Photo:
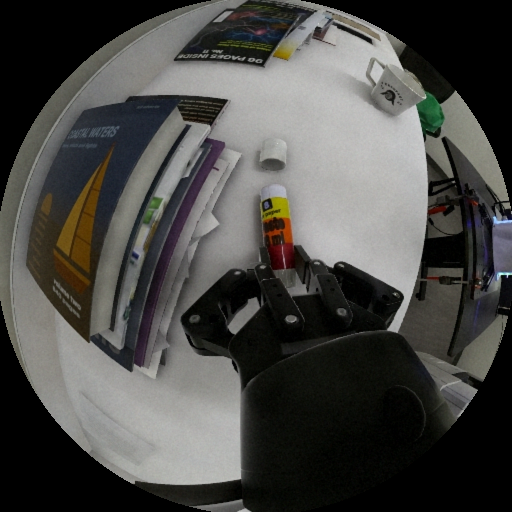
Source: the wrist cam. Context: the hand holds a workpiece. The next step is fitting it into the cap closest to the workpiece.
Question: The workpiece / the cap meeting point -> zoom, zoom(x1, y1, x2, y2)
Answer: zoom(210, 130, 390, 310)
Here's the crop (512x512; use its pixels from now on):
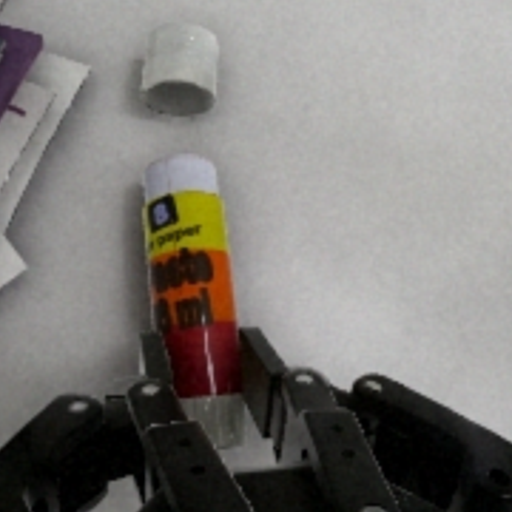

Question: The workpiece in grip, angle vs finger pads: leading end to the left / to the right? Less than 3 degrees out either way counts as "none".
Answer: none

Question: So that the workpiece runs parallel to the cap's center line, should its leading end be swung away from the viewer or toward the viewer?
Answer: toward
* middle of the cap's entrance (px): [178, 99]
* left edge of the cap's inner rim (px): [143, 97]
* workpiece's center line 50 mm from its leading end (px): [192, 298]
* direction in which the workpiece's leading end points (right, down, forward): [-0.08, -0.99, 0.07]
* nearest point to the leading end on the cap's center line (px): [173, 166]
